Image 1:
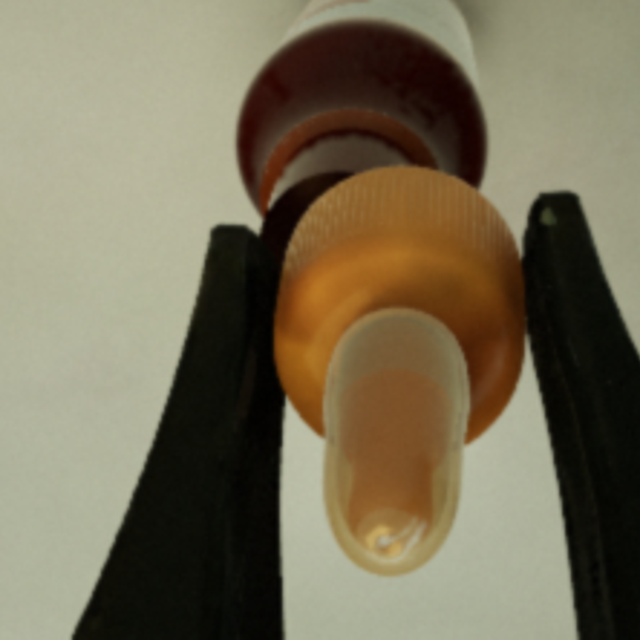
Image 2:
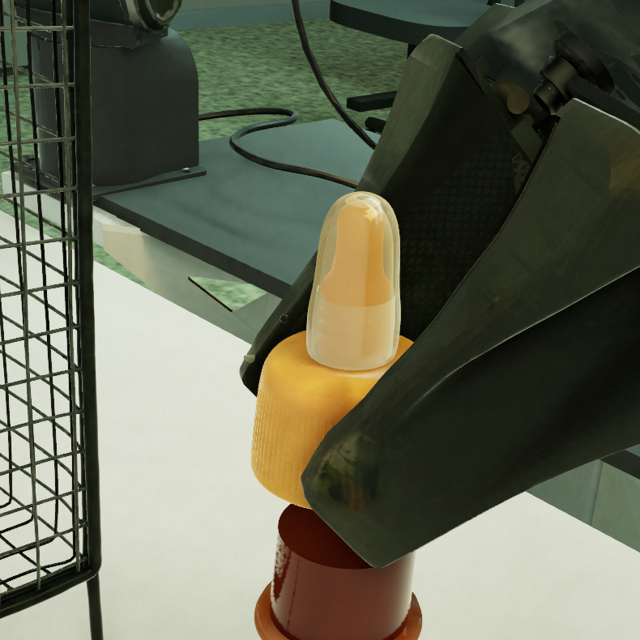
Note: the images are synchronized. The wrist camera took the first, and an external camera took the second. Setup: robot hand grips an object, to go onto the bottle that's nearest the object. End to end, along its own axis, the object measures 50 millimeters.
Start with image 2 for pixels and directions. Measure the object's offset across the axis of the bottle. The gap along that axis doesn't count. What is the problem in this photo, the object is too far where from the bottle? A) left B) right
A
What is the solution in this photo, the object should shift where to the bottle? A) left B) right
B
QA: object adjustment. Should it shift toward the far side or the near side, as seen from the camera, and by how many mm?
Near side, 9 mm
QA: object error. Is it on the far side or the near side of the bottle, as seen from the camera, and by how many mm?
Far side, 9 mm
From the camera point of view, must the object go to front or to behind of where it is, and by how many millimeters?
To front, 9 mm
